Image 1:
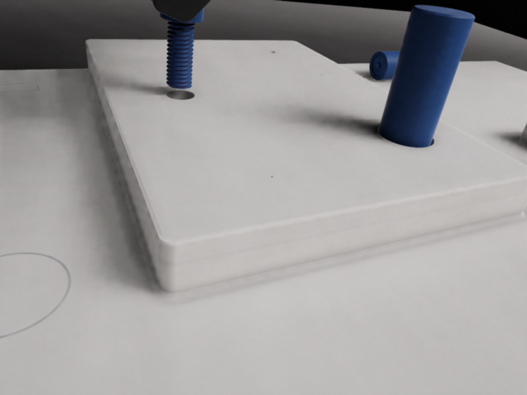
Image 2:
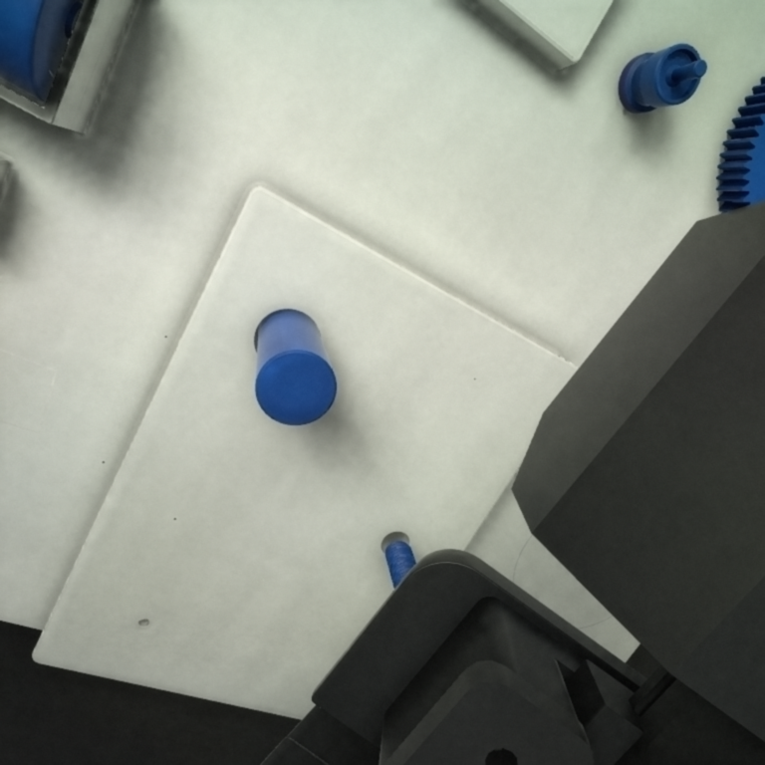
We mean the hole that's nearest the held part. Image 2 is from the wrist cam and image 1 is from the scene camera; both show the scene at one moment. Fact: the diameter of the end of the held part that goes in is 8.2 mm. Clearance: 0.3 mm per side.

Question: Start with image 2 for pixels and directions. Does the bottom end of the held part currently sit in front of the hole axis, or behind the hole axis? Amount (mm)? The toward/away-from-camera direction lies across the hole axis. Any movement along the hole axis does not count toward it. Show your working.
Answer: Image 2: leading end at [398, 551], hole at [395, 544]
Image 1: leading end at [179, 85], hole at [180, 94]
Let g be the gap along the axis, d the offset away from image 2's camera, and s the offset to the right in image 2
s ≈ 0.0 mm
In image 2 it looks 2.3 mm out along the axis: 0.63 g + 0.78 d = 2.3
In image 1 it looks 3.0 mm out along the axis: 0.94 g + 0.16 d - 0.29 s = 3.0
Solving: g = 3.1 mm, d = 0.4 mm
Answer: Behind, 0.4 mm
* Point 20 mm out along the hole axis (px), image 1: [180, 30]
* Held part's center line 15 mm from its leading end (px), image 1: [180, 37]
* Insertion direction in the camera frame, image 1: [-0.10, 0.84, 0.53]
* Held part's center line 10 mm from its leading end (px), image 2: [405, 573]
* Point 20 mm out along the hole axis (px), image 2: [411, 589]
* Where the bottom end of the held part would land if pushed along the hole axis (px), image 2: [395, 545]
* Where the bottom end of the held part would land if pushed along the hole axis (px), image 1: [179, 94]
